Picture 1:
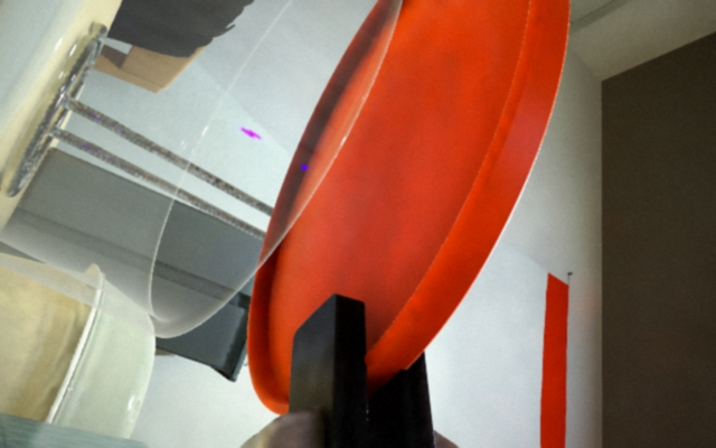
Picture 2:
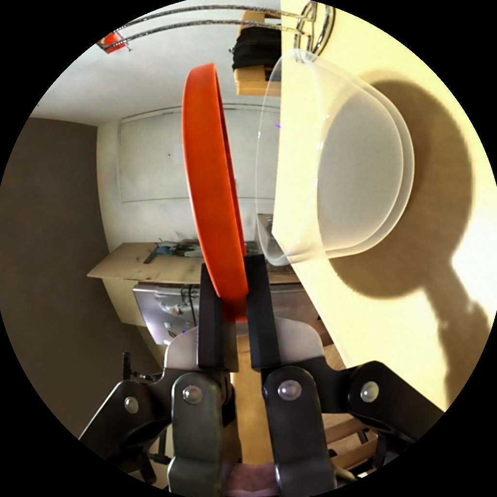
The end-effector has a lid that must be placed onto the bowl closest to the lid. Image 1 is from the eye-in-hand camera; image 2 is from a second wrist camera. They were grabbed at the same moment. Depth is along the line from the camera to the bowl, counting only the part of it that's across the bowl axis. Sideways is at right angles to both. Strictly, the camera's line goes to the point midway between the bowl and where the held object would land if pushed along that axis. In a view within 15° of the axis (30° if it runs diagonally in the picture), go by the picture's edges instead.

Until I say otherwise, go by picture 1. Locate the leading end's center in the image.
[345, 154]
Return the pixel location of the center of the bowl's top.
[253, 124]
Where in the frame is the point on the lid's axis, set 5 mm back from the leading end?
[359, 160]
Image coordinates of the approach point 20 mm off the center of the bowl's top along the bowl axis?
[300, 153]
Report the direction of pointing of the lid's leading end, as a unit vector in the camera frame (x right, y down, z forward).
[-0.86, -0.36, -0.36]
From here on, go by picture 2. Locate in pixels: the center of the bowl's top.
[270, 155]
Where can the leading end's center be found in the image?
[235, 191]
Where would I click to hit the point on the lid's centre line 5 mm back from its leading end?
[228, 193]
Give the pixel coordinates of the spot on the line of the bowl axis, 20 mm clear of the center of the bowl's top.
[241, 153]
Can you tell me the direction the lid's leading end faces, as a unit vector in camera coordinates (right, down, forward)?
[0.99, -0.16, 0.01]
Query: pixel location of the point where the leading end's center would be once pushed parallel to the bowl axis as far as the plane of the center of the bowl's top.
[270, 193]
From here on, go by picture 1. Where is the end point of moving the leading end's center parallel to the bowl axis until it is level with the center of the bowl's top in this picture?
[285, 115]
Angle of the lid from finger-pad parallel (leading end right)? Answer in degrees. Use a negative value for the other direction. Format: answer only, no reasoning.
-88
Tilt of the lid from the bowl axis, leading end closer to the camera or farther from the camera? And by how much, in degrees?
Farther, 8°
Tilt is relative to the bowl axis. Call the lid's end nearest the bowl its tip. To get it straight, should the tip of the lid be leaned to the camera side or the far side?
Lean it 8° to the camera side.
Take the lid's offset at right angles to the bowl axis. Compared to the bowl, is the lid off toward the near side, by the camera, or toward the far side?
Toward the near side, 27 mm.
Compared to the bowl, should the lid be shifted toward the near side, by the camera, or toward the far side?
Toward the far side, 27 mm.
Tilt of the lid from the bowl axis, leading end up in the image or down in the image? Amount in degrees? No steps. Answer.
Down, 7°
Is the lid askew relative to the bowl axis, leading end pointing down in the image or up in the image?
Down
